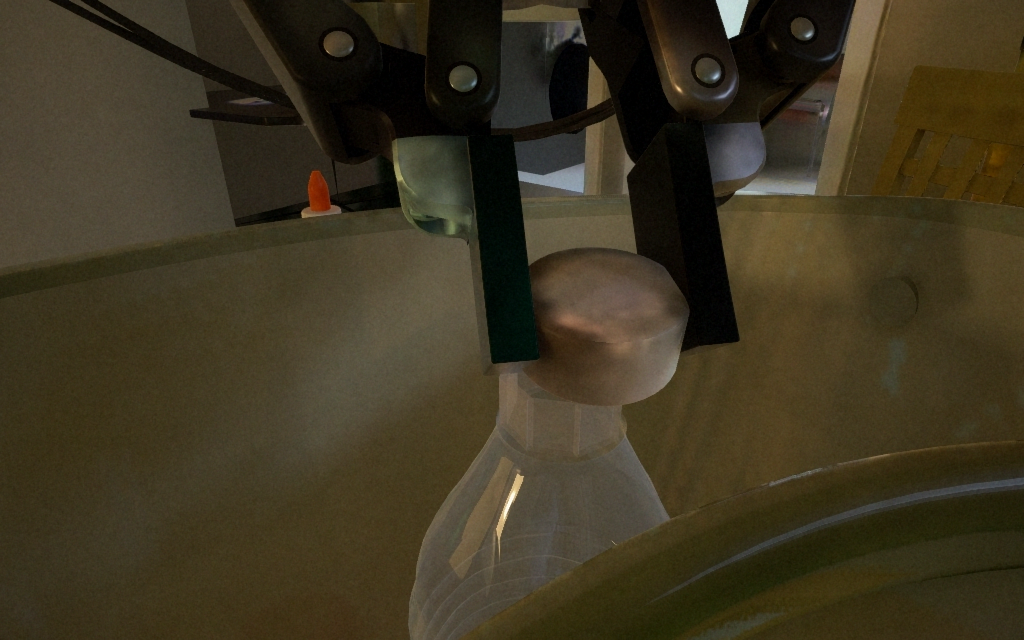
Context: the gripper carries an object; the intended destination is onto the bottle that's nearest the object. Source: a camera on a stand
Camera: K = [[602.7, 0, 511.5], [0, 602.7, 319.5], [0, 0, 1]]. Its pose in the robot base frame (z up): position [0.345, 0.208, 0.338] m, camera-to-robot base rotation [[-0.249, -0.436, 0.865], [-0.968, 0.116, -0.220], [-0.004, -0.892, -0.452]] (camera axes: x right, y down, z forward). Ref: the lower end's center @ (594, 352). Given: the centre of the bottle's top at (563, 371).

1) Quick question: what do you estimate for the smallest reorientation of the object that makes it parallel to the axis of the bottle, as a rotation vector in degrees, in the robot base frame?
[2, 10, 0]
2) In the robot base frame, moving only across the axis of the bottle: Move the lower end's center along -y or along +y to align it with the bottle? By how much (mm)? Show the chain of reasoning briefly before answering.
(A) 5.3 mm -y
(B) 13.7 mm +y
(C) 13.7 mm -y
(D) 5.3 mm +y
Move right ≈ -5.3 mm, along [-0.37, -0.93, 0.00]
Move to the far side ≈ -0.9 mm, along [0.93, -0.37, 0.00]
y: -5.3 × -0.93 + -0.9 × -0.37 = 5.3 mm
=> D
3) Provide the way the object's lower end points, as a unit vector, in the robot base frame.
[0.17, -0.04, -0.98]
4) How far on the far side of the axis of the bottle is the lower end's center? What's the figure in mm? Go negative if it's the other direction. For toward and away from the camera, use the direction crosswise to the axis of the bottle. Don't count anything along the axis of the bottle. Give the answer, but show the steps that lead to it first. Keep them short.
Lower end at (594, 352), bottle at (563, 371)
Gap along the axis ≈ 3.6 mm
Pushed straight on, it lands at (592, 370)
Its miss has a component of 2.7 px to the far side
Scale that way ≈ 2.93 px/mm
Offset = 2.7 / 2.93 = 0.9 mm
=> 0.9
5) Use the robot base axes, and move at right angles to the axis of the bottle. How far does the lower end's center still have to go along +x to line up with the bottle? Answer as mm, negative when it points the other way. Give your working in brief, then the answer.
Move right ≈ -5.3 mm, along [-0.37, -0.93, 0.00]
Move to the far side ≈ -0.9 mm, along [0.93, -0.37, 0.00]
x: -5.3 × -0.37 + -0.9 × 0.93 = 1.1 mm
=> 1.1
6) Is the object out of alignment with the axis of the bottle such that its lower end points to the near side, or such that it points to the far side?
Far side
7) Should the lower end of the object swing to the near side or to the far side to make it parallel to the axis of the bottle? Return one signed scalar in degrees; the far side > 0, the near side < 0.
-10
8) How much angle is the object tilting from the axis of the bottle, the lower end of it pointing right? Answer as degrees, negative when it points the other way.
-2
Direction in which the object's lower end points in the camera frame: [0.00, 0.80, 0.60]
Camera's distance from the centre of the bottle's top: 10.8 cm
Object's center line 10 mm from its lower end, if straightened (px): (597, 301)
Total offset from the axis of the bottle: 5.4 mm
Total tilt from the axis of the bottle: 10°
